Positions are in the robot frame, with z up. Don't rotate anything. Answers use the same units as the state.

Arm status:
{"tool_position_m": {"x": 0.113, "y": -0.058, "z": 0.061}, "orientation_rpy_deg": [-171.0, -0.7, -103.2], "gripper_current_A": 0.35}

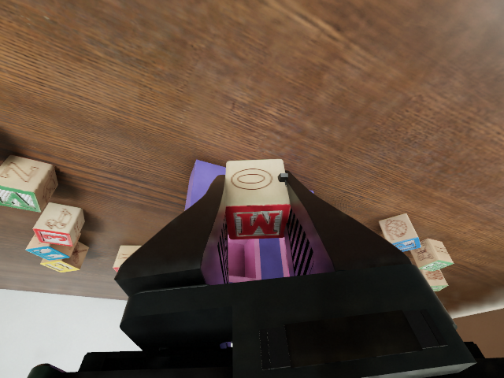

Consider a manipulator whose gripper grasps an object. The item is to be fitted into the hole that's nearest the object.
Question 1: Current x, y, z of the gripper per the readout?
{"x": 0.113, "y": -0.058, "z": 0.061}
